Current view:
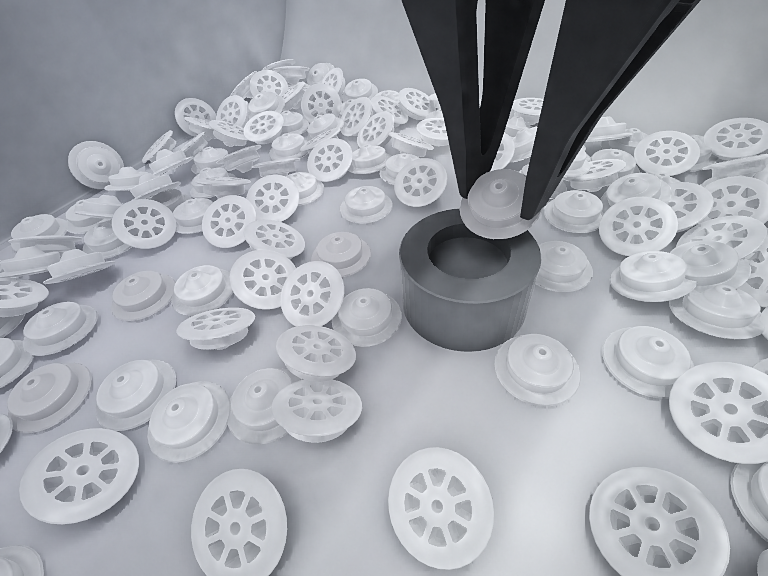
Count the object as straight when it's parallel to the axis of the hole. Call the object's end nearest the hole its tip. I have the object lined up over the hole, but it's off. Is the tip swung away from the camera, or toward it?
Away from the camera.

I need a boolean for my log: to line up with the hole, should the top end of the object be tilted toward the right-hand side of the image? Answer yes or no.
yes

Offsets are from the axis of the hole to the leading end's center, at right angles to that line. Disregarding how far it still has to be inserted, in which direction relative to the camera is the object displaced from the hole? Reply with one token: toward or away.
away

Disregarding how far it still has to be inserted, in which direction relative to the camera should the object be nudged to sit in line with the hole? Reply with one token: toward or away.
toward

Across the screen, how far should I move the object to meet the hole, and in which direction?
9.1 mm to the left
